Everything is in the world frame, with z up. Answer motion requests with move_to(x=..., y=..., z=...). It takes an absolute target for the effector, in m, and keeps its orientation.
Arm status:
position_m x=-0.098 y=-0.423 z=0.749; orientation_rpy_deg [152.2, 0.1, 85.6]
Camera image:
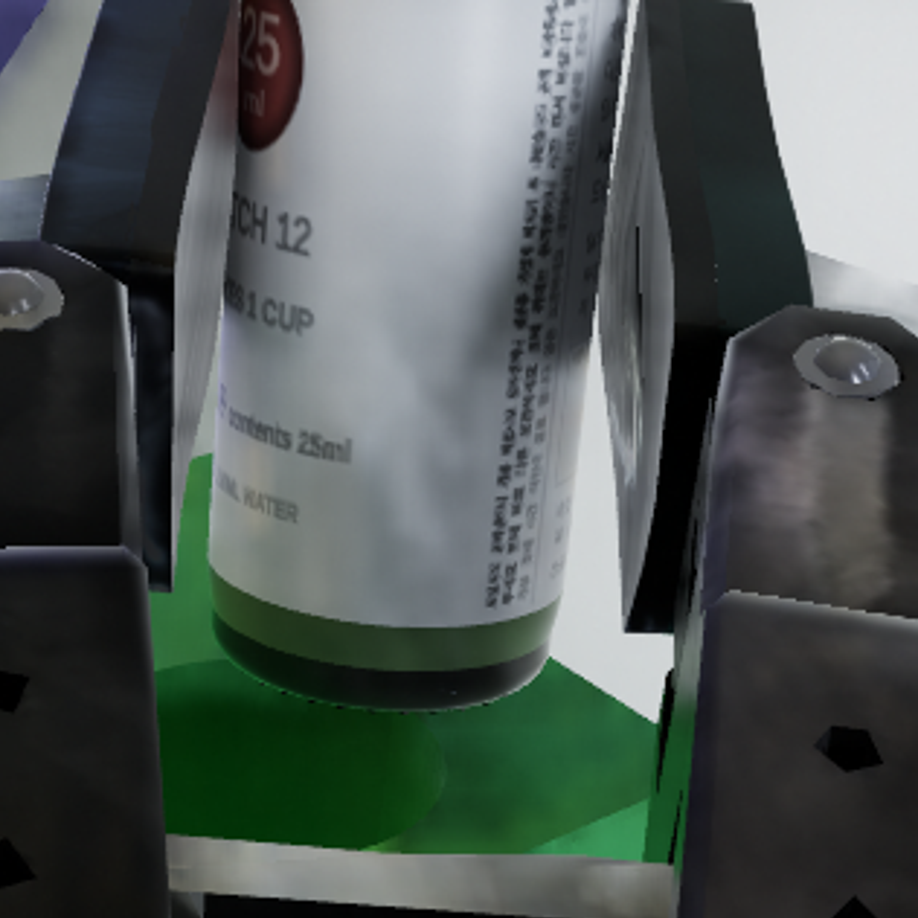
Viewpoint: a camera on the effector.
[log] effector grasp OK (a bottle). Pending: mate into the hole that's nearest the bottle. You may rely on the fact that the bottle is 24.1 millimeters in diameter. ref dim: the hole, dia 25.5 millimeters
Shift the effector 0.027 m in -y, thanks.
move_to(x=-0.098, y=-0.450, z=0.749)
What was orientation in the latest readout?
[152.2, 0.1, 85.6]
